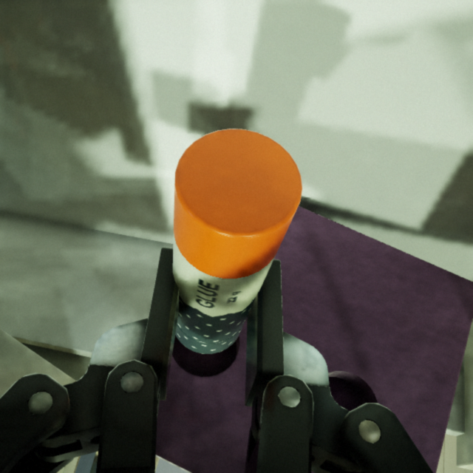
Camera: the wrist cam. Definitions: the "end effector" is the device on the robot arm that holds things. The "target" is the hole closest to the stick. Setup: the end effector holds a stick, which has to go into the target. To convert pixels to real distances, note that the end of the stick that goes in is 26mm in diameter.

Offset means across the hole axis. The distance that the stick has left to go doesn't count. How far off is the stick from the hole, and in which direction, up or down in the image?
3.8 mm up
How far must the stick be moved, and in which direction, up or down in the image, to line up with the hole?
3.8 mm down
